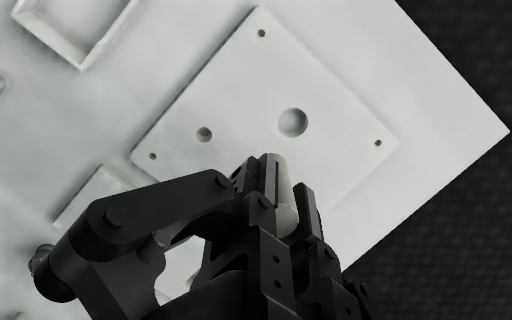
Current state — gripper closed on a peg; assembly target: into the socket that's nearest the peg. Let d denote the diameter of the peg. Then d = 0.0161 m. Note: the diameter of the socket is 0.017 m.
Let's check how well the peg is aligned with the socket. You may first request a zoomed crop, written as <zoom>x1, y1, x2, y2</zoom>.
<zoom>180, 110, 340, 270</zoom>
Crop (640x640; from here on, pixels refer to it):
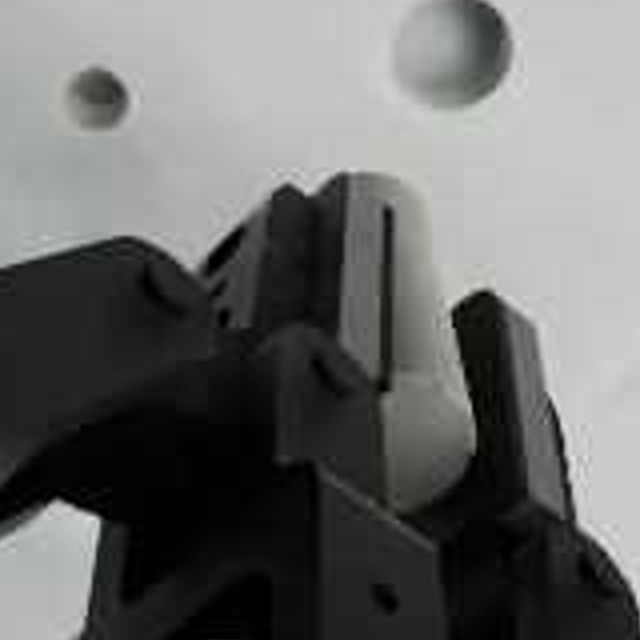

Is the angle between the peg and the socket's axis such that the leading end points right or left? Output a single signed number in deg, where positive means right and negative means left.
1

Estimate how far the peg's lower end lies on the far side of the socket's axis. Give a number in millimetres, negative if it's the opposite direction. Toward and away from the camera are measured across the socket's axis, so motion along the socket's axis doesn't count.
9.1

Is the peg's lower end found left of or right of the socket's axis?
Left

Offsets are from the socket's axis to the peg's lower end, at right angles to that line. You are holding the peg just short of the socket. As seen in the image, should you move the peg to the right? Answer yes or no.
Yes
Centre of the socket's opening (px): (449, 52)
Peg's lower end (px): (365, 229)
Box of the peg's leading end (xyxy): [301, 171, 429, 286]
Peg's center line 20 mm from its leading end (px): (375, 305)
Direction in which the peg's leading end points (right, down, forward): [-0.03, -0.42, 0.91]
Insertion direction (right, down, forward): [-0.04, -0.41, 0.91]
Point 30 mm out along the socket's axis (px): (479, 134)
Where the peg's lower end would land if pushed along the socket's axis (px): (349, 141)
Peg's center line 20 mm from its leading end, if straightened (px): (378, 305)
